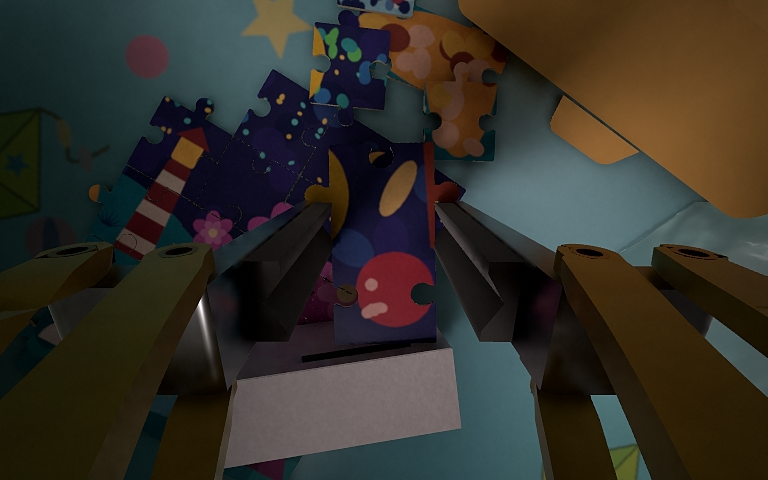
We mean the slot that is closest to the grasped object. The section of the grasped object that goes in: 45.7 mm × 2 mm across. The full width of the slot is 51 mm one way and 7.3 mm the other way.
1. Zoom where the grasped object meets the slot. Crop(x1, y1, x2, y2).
crop(270, 120, 630, 480)
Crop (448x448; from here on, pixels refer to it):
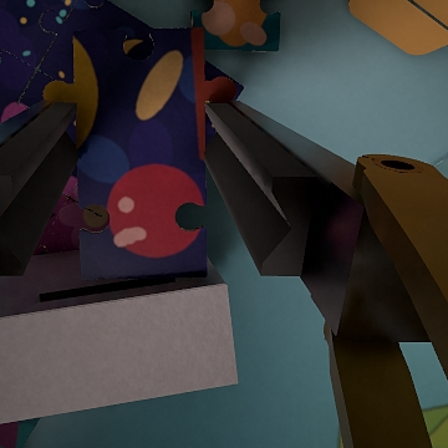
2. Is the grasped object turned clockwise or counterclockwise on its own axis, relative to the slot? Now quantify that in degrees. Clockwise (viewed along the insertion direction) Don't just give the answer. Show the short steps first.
Across its leading end, its midline runs from (81, 278) to (206, 276)
Matched to the slot, that would run from (80, 280) to (205, 274)
So it's rolled about 4° clockwise
Answer: clockwise, 4°
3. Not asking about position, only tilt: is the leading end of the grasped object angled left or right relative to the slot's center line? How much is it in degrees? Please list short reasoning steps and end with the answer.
Leading end at (143, 277)
50 mm back along its center line: (140, 139)
If it were straight, that would be at (126, 140)
The difference has a component of 14.2 px right
At about 2.81 px/mm, that's 14.2 / 2.81 = 5.1 mm
Its back end leans asin(5.1 / 50) = 6° that way, so its leading end points left
Answer: left, 6°
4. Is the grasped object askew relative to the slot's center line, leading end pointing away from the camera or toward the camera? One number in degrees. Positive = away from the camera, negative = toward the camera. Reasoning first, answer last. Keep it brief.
If it were straight, the grasped object would be seen about 67° from end-on
It's seen about 68° from end-on
Its back end leans 68 - 67 = 1° away from the camera, so its leading end points toward the camera
Answer: -1
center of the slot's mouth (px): (107, 287)
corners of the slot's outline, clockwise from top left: (38, 293), (174, 273), (178, 281), (34, 303)
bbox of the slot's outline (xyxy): [34, 273, 178, 303]
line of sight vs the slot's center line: 67°
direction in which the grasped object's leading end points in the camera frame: [0.02, 1.00, 0.04]
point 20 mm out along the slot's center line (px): (100, 234)
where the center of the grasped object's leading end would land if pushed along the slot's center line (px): (144, 283)
